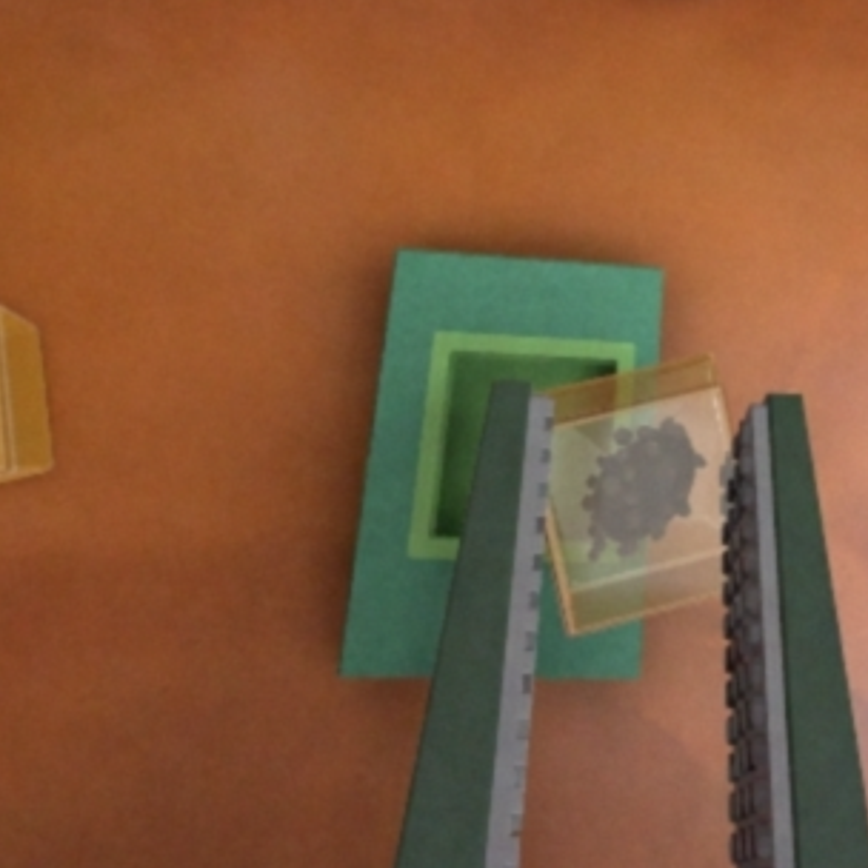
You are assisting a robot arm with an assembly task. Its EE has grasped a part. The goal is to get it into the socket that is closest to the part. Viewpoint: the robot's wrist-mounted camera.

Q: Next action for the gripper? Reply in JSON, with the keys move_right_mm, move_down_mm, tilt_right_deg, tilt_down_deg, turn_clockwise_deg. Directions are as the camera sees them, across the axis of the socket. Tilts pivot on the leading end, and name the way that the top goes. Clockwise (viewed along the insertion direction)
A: {"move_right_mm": -18.0, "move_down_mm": -5.0, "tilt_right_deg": 0, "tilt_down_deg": -20, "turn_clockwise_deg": 17}

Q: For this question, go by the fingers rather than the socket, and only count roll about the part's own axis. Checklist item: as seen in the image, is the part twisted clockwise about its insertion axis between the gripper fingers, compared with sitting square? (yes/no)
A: No

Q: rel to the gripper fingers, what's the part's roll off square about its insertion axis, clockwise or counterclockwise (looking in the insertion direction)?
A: counterclockwise
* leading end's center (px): [639, 471]
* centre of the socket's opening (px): [526, 445]
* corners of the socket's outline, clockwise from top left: [449, 349], [618, 359], [605, 543], [427, 538]
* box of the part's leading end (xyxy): [520, 350, 752, 593]
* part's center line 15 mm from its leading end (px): [645, 509]

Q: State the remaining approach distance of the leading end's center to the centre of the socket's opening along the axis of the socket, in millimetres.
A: Can't tell exactly when looking along the axis: probably 13 to 31 mm. A look from the side would settle it.
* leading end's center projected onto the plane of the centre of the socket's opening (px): [627, 474]
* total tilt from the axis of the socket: 20°
